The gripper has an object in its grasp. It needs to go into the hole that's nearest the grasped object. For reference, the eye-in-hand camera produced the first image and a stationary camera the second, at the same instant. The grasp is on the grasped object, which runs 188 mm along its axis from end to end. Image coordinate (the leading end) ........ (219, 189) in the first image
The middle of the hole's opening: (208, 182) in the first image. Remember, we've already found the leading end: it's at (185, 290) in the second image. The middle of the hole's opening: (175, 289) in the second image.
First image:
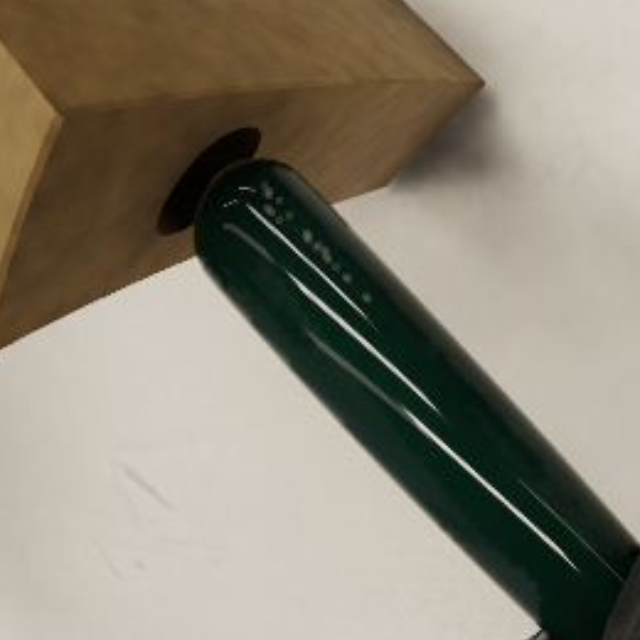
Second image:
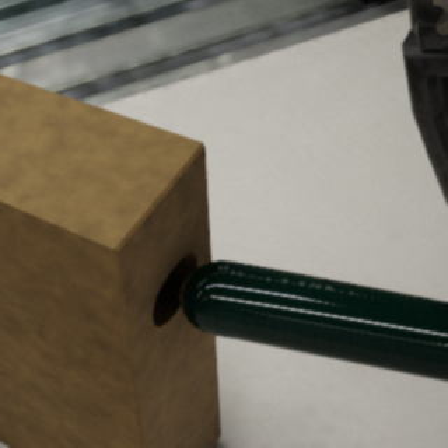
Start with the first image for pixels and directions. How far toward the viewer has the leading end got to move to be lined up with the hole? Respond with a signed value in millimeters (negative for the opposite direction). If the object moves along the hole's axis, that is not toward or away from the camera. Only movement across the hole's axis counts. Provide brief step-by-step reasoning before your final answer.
The first image: leading end at (219, 189), hole at (208, 182)
The second image: leading end at (185, 290), hole at (175, 289)
Let g be the gap along the axis, d the offset away from the first image's camera, and s the offset to the right in the first image
s ≈ 0.4 mm
In the first image it looks 1.3 mm out along the axis: 0.92 g + 0.39 d = 1.3
In the second image it looks -0.7 mm across the axis (down is positive): 0.95 d - 0.32 s = -0.7
Solving: g = 1.7 mm, d = -0.6 mm
=> -0.6

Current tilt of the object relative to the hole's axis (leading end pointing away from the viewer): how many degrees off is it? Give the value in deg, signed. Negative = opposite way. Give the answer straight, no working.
12
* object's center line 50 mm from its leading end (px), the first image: (560, 557)
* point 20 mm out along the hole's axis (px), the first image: (330, 318)
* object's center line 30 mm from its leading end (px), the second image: (358, 324)
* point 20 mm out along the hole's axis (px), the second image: (280, 335)
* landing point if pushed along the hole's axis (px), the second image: (177, 286)
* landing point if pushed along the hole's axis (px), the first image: (209, 178)

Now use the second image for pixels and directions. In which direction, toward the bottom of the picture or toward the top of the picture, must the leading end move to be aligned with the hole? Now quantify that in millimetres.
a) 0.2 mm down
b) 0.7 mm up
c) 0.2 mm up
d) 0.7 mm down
d

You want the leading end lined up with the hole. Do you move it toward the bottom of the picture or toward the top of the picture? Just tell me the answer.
down
